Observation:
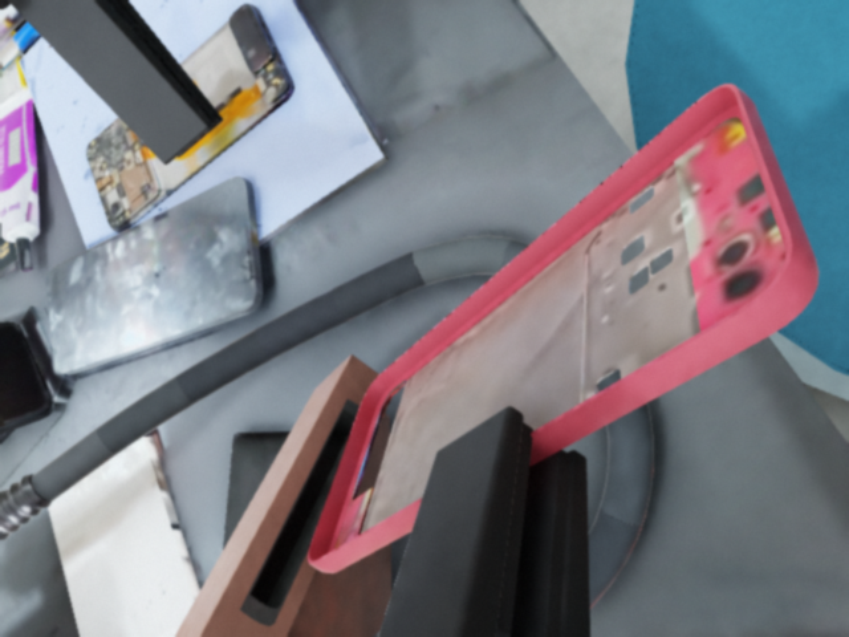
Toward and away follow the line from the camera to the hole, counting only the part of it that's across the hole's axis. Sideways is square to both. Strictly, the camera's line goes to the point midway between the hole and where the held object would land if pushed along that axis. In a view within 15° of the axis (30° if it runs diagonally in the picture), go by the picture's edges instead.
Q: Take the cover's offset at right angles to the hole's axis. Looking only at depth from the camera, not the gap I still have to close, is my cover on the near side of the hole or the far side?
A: It's on the far side.
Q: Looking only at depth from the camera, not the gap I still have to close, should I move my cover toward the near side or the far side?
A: Toward the near side.
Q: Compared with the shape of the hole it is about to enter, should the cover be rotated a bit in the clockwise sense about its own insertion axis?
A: Yes
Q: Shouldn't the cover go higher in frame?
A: No
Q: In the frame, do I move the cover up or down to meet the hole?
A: down
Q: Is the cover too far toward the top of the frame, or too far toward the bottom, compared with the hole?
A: Too far toward the top
